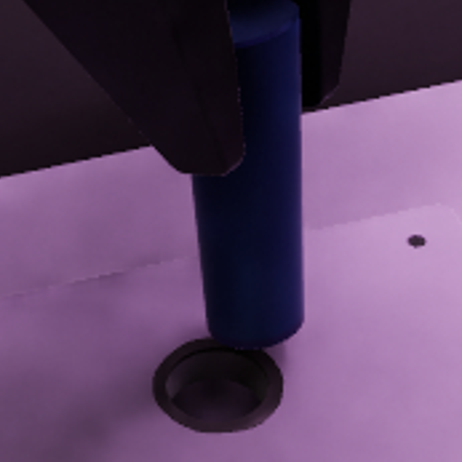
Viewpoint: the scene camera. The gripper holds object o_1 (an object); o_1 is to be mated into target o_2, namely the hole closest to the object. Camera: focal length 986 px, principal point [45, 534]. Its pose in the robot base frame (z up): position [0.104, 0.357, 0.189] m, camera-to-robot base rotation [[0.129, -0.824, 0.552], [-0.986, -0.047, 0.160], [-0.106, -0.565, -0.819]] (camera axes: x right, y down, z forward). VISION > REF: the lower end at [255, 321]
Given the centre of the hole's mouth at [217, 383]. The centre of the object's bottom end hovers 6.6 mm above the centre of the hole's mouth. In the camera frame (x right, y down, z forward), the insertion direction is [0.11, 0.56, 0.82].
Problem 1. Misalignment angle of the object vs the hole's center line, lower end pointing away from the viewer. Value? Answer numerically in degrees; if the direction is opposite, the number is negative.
-6
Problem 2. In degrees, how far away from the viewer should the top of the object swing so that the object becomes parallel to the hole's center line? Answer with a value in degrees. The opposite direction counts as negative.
-6
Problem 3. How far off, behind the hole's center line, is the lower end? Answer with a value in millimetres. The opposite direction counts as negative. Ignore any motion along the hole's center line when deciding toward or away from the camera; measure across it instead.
8.4
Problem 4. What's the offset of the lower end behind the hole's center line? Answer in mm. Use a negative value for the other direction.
8.4
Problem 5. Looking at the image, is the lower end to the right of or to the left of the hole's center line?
Right
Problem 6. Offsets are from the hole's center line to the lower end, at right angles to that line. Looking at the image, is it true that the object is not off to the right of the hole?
No
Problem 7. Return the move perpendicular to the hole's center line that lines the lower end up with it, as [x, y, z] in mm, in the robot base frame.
[-8.2, 5.8, 0.0]
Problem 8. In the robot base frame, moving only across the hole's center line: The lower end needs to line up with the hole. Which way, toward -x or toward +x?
-x
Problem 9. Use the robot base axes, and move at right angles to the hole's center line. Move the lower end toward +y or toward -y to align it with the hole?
+y
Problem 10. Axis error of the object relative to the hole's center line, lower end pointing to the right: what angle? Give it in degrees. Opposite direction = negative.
7
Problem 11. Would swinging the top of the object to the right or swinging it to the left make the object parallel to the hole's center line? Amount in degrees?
Right, 7°
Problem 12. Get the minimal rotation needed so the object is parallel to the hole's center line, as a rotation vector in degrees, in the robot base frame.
[7, -6, 0]
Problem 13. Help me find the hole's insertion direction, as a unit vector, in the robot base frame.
[0.00, 0.00, -1.00]
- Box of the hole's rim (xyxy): [166, 347, 268, 421]
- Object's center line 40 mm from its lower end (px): [240, 87]
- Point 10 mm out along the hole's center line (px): [219, 340]
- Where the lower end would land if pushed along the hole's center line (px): [252, 349]
